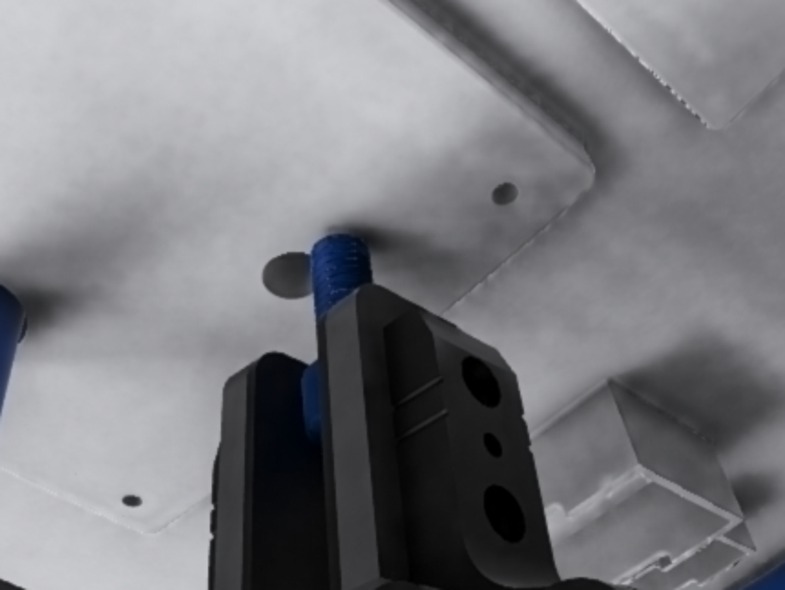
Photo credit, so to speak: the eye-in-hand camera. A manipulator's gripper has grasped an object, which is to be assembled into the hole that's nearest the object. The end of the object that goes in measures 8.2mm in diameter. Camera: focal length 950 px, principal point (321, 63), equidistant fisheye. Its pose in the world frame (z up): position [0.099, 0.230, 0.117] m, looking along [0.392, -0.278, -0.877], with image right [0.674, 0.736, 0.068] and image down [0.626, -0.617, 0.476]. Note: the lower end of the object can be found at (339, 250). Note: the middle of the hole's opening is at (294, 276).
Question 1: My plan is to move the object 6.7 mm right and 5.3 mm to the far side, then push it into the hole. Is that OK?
Not yet. That move goes the wrong way. Tilt the object's tail end 11° to the near side, pivoting on its leading end. Move the object 6.7 mm left and 5.3 mm to the far side. Then slide it straight in.

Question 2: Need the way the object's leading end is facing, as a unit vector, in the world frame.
[-0.15, 0.13, -0.98]

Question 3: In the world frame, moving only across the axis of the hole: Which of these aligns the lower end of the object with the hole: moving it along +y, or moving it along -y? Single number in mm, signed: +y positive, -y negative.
-8.6

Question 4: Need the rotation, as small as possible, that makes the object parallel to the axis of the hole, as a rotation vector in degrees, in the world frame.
[-7, -9, 0]

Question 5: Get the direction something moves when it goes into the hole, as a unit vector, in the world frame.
[0.00, 0.00, -1.00]

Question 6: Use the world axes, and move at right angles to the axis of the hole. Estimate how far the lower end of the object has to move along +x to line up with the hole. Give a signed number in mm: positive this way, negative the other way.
0.0
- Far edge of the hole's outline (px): (296, 299)
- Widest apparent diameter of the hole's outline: 62 px
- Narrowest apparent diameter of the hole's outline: 46 px
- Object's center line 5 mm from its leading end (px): (342, 279)
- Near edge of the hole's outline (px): (291, 252)
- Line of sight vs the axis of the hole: 41°
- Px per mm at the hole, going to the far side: 5.2
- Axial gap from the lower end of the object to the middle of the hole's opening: 1.5 mm
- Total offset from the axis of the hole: 8.6 mm
